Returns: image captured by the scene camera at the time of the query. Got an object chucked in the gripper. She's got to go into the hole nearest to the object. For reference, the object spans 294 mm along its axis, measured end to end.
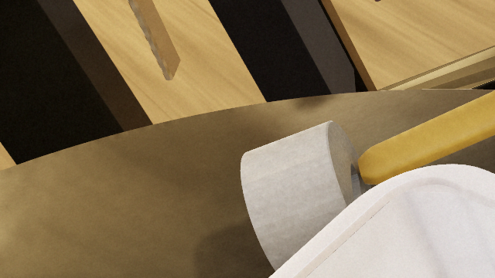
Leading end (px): [361, 171]
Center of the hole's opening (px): [356, 187]
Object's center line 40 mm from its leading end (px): [462, 130]
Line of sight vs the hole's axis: 78 degrees
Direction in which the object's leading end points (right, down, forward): [-0.90, 0.38, 0.21]
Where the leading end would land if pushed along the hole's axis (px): [356, 173]
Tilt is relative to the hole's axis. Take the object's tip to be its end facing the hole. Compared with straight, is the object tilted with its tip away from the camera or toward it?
It's tilted with its tip toward the camera.
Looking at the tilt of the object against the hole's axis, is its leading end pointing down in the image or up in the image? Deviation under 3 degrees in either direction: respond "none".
none
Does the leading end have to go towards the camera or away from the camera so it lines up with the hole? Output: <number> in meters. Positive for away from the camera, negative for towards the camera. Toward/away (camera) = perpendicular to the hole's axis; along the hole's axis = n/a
-0.0092
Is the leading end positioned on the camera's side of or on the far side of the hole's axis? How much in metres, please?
Far side, 0.0092 m
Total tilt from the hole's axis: 4 degrees
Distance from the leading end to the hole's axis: 0.0103 m
